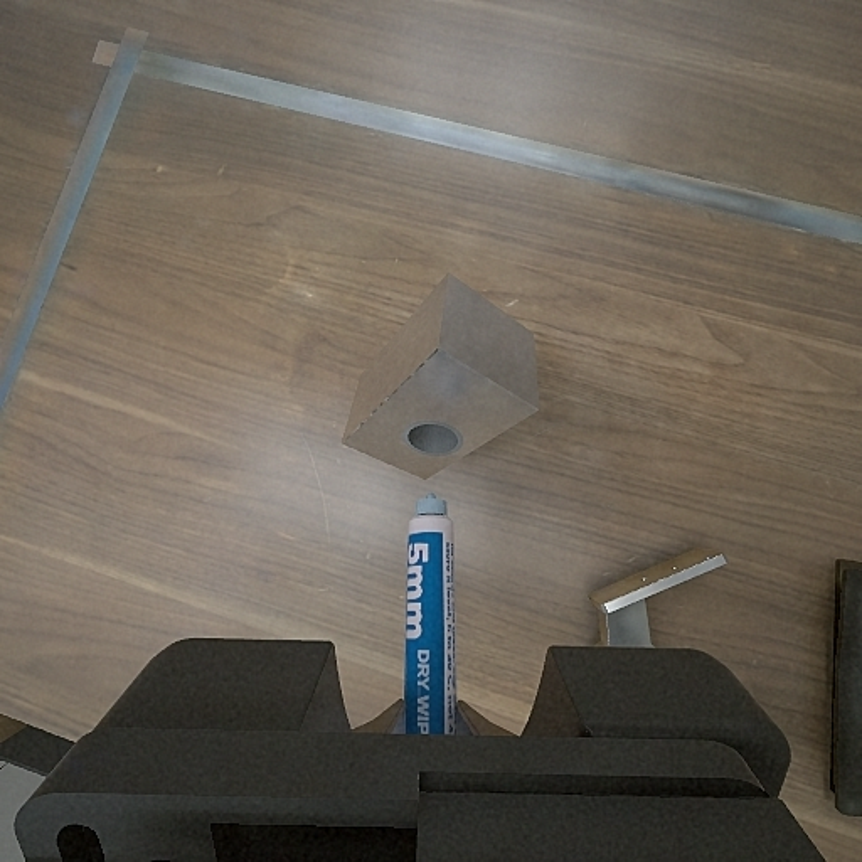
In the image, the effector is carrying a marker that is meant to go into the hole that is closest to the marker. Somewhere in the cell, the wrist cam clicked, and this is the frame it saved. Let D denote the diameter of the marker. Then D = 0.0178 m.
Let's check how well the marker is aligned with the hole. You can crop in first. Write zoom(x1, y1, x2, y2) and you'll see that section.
zoom(290, 370, 580, 660)
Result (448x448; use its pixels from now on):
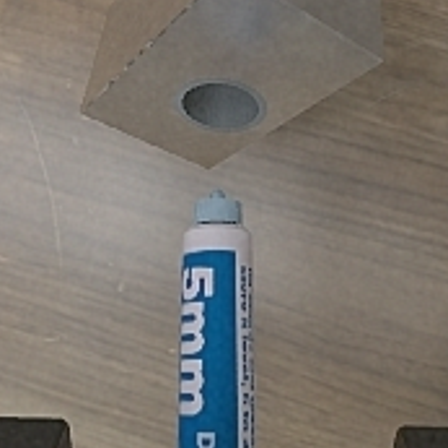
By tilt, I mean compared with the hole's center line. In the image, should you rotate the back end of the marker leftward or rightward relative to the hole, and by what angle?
Leftward, 6°
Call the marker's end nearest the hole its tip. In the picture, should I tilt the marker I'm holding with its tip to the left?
No
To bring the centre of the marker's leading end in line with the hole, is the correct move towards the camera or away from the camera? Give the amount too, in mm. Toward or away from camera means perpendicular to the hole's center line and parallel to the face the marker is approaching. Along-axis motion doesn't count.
6.5 mm towards
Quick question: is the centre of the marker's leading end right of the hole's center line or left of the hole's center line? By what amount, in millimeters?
2.0 mm right
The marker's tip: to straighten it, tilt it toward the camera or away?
Away, by 10°.
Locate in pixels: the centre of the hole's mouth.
[220, 106]
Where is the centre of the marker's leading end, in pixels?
[217, 189]
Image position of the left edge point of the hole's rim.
[181, 102]
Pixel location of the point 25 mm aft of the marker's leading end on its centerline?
[217, 286]
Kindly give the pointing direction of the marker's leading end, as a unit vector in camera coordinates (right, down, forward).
[0.00, -0.90, 0.43]
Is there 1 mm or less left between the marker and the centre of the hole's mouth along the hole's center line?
no
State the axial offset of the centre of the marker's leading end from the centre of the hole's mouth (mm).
22.0
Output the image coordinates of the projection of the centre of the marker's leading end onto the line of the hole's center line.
[211, 176]
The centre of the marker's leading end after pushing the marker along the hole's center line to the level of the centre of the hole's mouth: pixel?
[225, 120]
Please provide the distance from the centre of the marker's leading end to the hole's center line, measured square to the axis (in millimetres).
6.8
